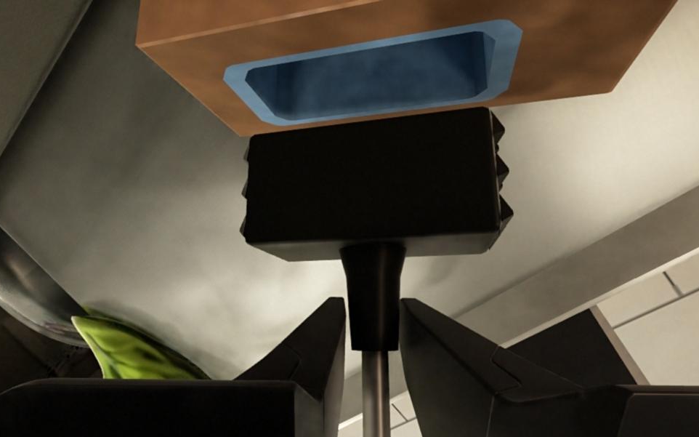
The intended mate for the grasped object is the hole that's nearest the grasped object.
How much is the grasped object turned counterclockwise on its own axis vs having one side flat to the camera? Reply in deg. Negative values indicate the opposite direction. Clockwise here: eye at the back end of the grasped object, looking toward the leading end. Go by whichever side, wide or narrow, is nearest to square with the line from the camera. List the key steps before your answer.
Across its leading end, its midline runs from (267, 155) to (487, 131)
Square to the camera, that would run from (262, 148) to (484, 138)
So it's rolled about 9° counterclockwise
Answer: 9
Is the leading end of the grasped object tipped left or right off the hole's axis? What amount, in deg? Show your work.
Leading end at (370, 143)
50 mm back along its center line: (374, 329)
If it were straight, that would be at (372, 329)
The difference has a component of 2.1 px right
At about 4.0 px/mm, that's 2.1 / 4.0 = 0.5 mm
Its back end leans asin(0.5 / 50) = 1° that way, so its leading end points left
Answer: left, 1 degree
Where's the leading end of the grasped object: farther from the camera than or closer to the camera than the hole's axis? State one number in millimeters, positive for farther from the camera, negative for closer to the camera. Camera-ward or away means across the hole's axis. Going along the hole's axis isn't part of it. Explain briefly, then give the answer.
Leading end at (370, 143), hole at (367, 84)
Gap along the axis ≈ 19.3 mm
Pushed straight in, it lands at (369, 80)
Its miss has a component of 3.4 px closer to the camera
Scale that way ≈ 1.94 px/mm
Offset = 3.4 / 1.94 = 1.8 mm
Answer: -1.8
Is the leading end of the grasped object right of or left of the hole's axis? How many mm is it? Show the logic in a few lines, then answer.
Leading end at (370, 143), hole at (367, 84)
Gap along the axis ≈ 19.3 mm
Pushed straight in, it lands at (369, 80)
Its miss has a component of 2.0 px right
Scale that way ≈ 3.48 px/mm
Offset = 2.0 / 3.48 = 0.6 mm
Answer: right, 0.6 mm
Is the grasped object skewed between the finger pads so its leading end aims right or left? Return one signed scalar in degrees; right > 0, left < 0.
-1
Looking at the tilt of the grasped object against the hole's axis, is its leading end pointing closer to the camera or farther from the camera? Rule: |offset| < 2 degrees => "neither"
neither
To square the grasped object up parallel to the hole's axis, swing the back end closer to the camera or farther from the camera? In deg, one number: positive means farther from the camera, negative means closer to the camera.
1
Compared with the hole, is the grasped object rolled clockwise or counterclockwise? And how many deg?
clockwise, 1 degree
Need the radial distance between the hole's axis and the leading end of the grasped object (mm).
1.8 mm
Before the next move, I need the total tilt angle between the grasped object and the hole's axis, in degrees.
1 degree
